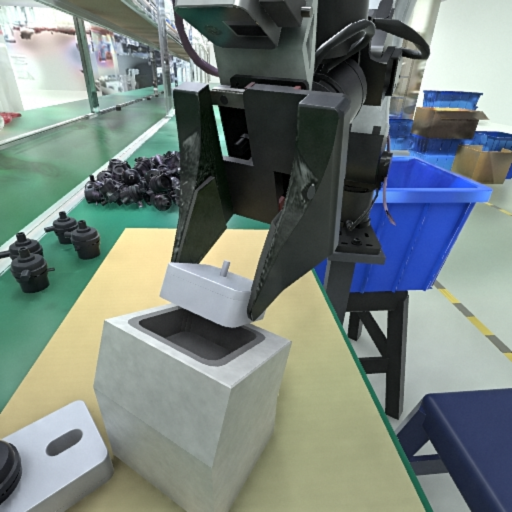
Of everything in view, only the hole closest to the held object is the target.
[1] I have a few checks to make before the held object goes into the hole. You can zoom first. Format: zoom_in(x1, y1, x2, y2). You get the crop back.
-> zoom_in(90, 170, 320, 400)
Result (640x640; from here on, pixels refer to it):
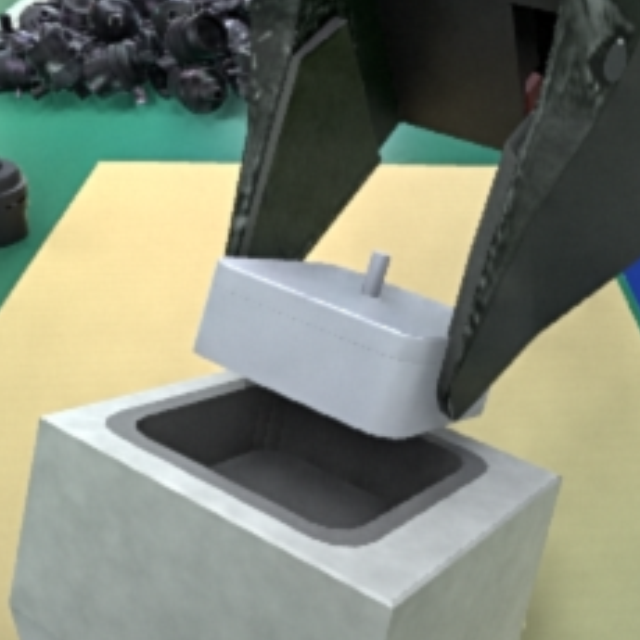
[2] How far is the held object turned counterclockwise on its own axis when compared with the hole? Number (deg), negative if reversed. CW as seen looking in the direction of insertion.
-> +1
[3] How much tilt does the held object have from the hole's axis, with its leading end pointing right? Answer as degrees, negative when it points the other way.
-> -4
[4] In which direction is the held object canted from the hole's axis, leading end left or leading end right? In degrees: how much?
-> Left, 4°
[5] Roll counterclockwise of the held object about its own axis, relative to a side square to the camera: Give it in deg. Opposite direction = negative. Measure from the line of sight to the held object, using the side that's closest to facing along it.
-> -29
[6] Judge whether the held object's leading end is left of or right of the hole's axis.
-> Right
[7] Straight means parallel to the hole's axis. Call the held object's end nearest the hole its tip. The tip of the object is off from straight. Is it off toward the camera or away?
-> toward
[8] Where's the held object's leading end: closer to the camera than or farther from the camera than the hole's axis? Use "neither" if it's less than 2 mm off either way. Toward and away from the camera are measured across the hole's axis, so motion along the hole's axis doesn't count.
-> Farther
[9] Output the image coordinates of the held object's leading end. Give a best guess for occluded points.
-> (344, 381)
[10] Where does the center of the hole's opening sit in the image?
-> (307, 443)
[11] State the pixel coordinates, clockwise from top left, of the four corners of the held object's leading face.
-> (178, 347), (312, 337), (492, 411), (388, 442)
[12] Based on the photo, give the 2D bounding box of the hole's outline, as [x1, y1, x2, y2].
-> [119, 377, 475, 538]
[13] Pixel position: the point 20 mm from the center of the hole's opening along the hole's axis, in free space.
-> (326, 356)
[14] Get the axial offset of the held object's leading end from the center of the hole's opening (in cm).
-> 1.0 cm
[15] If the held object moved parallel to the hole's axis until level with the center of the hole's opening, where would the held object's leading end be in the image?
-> (336, 419)
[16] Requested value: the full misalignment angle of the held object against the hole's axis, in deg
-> 6°
